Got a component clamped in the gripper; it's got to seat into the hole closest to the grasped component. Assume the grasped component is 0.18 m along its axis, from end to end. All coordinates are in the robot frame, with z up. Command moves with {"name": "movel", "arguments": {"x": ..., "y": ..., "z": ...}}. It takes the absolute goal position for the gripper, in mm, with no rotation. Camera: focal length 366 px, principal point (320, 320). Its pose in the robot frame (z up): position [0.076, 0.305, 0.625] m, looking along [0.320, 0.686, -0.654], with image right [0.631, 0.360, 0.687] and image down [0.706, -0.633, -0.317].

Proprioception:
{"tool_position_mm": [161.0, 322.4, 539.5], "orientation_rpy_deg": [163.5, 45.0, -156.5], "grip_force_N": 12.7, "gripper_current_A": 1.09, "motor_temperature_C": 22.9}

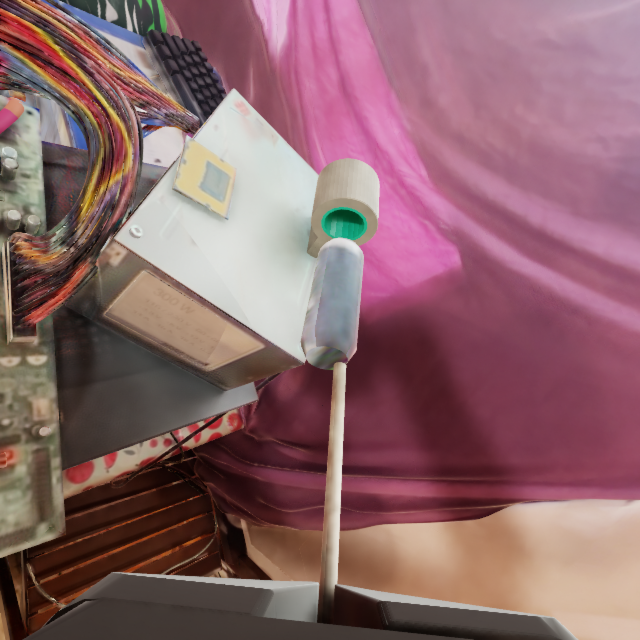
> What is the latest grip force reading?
12.7 N

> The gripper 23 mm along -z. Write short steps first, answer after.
Now at [161.0, 322.4, 539.5]
Move by [0.0, 0.0, -23.0]
x: 161.0 + 0.0 = 161.0
y: 322.4 + 0.0 = 322.4
z: 539.5 - 23.0 = 516.5
Answer: {"name": "movel", "arguments": {"x": 161.0, "y": 322.4, "z": 516.5}}
